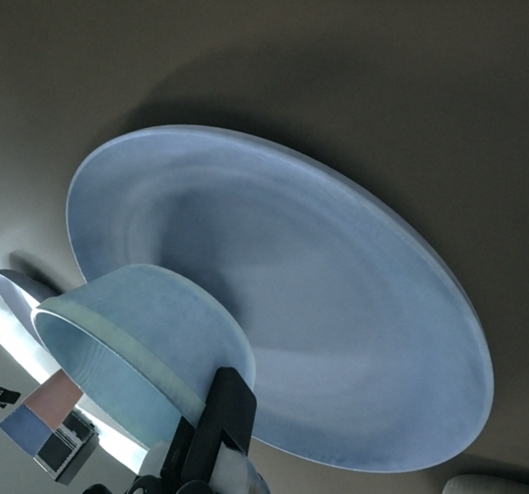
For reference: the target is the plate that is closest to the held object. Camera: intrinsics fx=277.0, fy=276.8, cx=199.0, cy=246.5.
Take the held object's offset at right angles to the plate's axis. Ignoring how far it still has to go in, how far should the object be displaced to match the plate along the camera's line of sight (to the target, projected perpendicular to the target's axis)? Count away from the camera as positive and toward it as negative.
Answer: -9 mm
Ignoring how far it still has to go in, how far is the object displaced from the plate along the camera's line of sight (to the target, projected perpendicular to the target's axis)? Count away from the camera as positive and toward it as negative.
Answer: +9 mm
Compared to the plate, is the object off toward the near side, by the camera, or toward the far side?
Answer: Toward the far side, 9 mm.
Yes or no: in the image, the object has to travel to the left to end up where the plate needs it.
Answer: No
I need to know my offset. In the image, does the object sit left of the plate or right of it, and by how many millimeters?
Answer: Left of it, 17 mm
